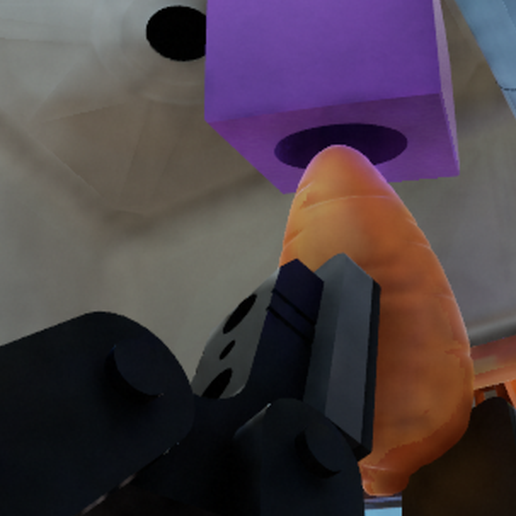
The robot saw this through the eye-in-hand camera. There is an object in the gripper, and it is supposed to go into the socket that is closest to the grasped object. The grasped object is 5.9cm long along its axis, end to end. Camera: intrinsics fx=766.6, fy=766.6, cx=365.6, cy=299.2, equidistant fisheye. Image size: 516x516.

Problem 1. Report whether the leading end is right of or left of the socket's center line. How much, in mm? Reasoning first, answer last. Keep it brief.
Leading end at x=337, y=149, socket at x=341, y=149
Gap along the axis ≈ 6.4 mm
Pushed straight in, it lands at x=336, y=115
Its miss has a component of 3.6 px left
Scale that way ≈ 5.35 px/mm
Offset = 3.6 / 5.35 = 0.7 mm
Answer: Left, 0.7 mm
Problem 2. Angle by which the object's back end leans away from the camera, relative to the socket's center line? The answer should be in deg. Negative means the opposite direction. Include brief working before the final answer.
If it were straight, the object would be seen about 70° from end-on
It's seen about 63° from end-on
Its back end leans 70 - 63 = 7° toward the camera, so its leading end points away from the camera
Answer: -7
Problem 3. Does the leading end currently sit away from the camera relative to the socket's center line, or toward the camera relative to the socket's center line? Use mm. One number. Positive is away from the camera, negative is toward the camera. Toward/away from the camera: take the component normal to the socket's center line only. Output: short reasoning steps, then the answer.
Leading end at x=337, y=149, socket at x=341, y=149
Gap along the axis ≈ 6.4 mm
Pushed straight in, it lands at x=336, y=115
Its miss has a component of 33.5 px toward the camera
Scale that way ≈ 1.9 px/mm
Offset = 33.5 / 1.9 = 17.6 mm
Answer: -17.6
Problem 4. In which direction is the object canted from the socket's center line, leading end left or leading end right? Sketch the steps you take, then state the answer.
Leading end at x=337, y=149
50 mm back along its center line: x=383, y=437
If it were straight, that would be at x=351, y=441
The difference has a component of 31.0 px right
At about 6.26 px/mm, that's 31.0 / 6.26 = 5.0 mm
Its back end leans asin(5.0 / 50) = 6° that way, so its leading end points left
Answer: Left
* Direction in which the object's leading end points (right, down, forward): [-0.15, -0.95, 0.27]
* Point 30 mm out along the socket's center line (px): x=348, y=298
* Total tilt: 9°
